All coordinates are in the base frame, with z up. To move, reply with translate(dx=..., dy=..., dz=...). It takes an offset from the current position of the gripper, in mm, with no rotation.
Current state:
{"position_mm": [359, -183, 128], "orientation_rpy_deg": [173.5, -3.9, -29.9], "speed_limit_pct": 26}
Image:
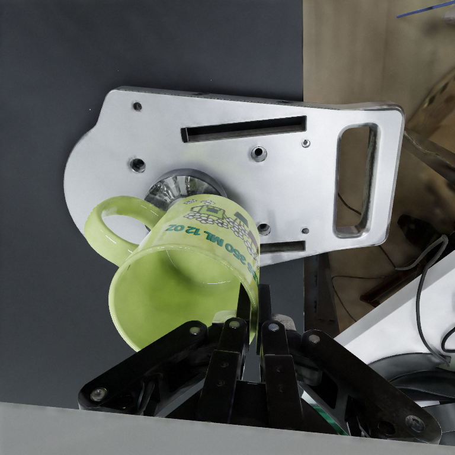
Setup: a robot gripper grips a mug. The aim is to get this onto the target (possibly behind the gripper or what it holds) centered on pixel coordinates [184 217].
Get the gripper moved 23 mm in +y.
translate(dx=0, dy=23, dz=0)
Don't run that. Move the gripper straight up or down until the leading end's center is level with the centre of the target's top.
translate(dx=0, dy=0, dz=-11)
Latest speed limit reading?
26%
